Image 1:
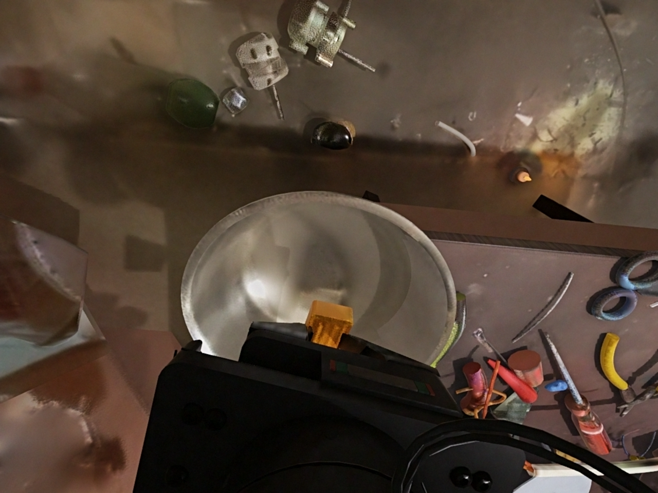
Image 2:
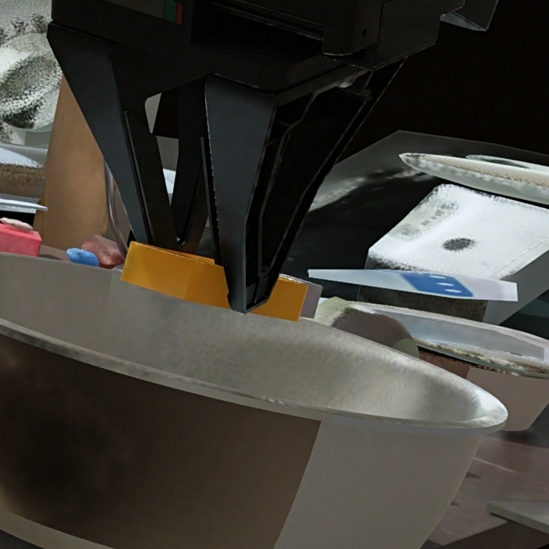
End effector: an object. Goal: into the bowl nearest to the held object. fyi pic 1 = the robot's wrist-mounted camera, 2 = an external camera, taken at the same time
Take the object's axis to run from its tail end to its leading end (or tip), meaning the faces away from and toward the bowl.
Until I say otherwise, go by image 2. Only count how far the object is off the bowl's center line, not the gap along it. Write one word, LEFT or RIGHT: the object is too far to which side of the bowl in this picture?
RIGHT

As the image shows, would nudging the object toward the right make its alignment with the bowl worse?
Yes

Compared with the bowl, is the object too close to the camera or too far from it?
Too far

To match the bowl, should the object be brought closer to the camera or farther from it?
Closer

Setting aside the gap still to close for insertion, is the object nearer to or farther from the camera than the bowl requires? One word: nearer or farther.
farther

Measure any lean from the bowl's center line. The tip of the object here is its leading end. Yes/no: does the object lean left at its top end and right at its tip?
no

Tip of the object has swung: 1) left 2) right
1

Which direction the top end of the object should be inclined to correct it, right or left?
It should be inclined to the left.

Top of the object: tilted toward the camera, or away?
Away
